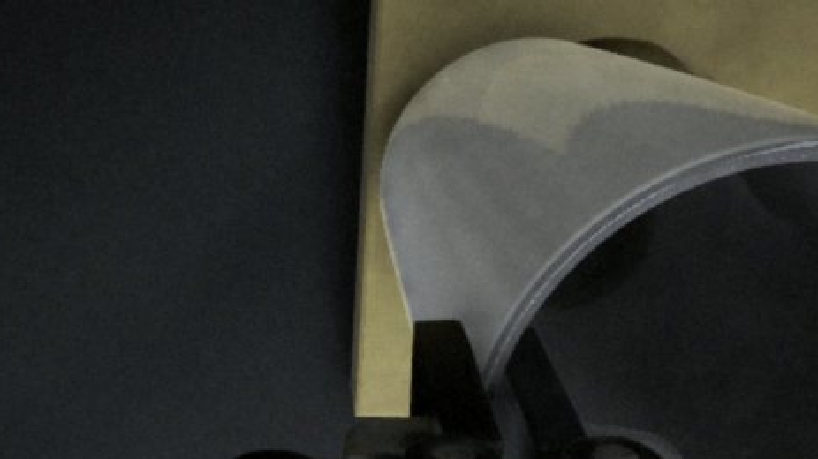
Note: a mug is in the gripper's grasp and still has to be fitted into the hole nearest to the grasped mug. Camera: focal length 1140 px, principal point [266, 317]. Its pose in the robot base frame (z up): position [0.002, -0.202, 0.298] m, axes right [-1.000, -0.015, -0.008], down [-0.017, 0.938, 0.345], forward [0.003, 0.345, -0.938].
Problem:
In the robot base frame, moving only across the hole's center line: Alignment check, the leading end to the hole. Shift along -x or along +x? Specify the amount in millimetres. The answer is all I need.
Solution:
21.0 mm -x

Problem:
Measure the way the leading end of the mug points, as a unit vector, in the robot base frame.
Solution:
[0.07, -0.05, -1.00]

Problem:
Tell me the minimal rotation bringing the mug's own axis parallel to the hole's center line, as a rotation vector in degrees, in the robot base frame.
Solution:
[3, 4, 0]

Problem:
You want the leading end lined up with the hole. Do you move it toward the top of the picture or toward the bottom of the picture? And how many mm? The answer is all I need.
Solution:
3.3 mm down

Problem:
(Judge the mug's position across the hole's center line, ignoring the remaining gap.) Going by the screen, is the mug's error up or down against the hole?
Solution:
The error is up on the screen.

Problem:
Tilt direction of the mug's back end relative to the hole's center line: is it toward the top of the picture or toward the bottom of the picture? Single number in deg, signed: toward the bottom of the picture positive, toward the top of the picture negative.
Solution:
2.9

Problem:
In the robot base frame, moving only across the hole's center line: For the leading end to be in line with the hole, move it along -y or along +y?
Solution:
+y

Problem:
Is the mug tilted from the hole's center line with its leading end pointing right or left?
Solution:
left

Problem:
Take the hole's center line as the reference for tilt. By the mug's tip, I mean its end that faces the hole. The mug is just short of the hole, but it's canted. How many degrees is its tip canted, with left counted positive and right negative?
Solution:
+3.8°
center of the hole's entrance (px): [598, 188]
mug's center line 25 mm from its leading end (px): [548, 211]
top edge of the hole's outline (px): [614, 37]
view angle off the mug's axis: 22.5 degrees
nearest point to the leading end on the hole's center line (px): [604, 193]
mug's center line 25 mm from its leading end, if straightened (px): [541, 206]
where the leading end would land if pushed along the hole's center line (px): [514, 175]
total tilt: 4.8 degrees
